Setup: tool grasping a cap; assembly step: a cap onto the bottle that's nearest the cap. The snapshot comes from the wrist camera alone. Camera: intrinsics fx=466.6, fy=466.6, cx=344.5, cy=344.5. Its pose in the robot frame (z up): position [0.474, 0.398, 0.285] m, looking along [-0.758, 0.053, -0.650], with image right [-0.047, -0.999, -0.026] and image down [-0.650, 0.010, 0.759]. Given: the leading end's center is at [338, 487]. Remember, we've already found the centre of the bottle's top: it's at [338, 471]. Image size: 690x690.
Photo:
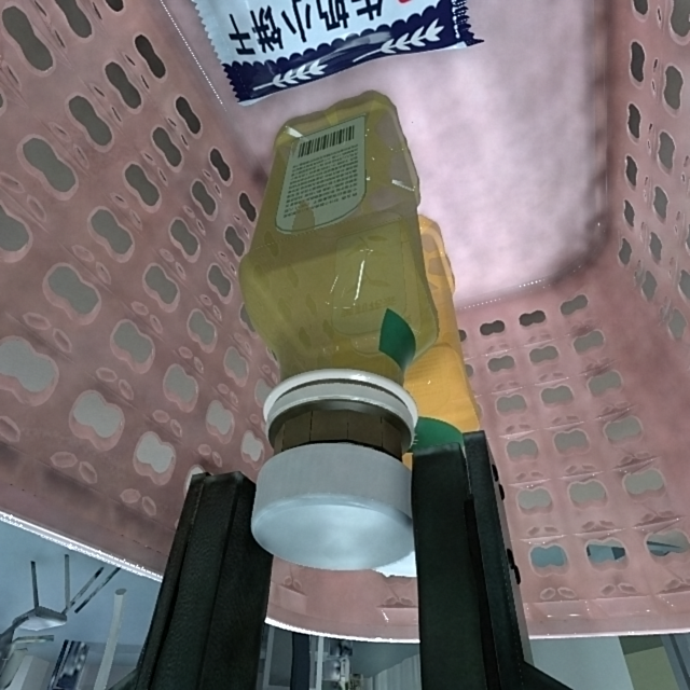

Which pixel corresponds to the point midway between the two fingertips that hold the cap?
[339, 466]

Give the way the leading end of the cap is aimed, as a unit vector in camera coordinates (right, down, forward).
[0.05, -0.70, 0.71]

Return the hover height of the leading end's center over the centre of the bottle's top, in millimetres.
4.9 mm

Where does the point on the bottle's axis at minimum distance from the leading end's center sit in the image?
[337, 490]

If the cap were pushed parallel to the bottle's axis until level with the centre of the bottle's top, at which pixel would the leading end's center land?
[338, 468]

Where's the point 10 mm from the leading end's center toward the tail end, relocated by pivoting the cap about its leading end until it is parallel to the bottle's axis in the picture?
[336, 529]

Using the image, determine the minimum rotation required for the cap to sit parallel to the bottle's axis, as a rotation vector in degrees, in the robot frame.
[1, -5, 0]

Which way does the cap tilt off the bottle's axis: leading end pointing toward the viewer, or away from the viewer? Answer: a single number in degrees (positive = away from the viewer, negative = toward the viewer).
+5

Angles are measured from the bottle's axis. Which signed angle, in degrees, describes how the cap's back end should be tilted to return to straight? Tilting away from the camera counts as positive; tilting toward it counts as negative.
+5°

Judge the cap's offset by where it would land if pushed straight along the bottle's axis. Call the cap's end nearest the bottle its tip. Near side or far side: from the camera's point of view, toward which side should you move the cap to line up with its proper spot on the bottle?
Far side

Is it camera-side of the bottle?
Yes.

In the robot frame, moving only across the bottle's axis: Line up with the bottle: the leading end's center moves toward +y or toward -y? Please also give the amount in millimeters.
+y, 0.2 mm

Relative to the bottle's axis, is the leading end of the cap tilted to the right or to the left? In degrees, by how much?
right, 2 degrees

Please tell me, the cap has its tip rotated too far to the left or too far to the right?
Too far to the right.
